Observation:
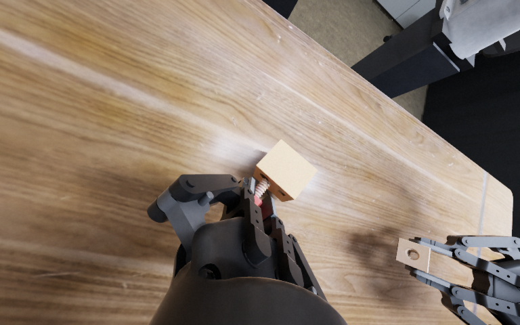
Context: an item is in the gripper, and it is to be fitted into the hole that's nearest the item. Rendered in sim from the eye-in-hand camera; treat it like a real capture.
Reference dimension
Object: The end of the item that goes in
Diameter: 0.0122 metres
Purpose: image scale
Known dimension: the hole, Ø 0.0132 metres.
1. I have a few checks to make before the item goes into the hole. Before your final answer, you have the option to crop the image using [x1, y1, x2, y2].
[210, 150, 310, 250]
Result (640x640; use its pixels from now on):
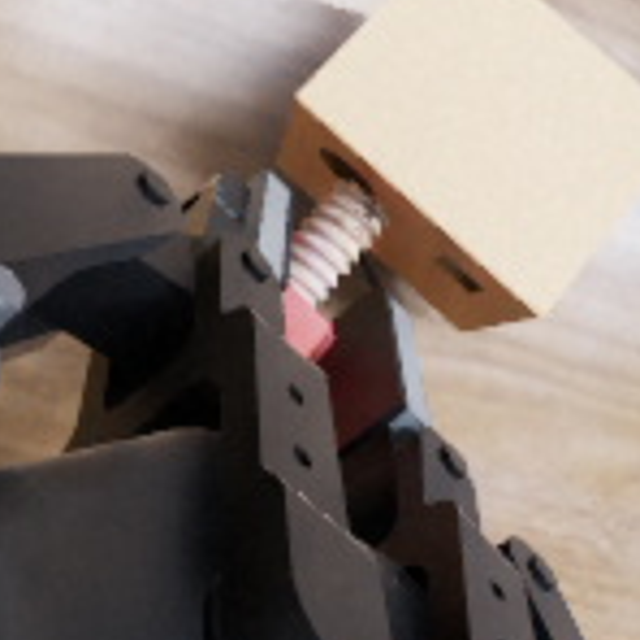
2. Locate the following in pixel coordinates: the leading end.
(366, 199)
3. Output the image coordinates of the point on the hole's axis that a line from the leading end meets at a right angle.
(342, 178)
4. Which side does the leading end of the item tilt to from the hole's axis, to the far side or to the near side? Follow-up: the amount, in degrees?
near side, 1°
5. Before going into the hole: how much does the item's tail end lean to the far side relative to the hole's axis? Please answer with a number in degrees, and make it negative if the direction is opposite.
1
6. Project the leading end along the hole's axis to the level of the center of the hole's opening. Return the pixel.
(370, 195)
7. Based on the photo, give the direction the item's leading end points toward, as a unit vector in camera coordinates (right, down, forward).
[0.66, -0.70, 0.27]
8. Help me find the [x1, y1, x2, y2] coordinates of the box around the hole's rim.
[319, 148, 374, 199]
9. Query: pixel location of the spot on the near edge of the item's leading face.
(371, 194)
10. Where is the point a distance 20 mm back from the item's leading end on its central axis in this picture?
(293, 283)
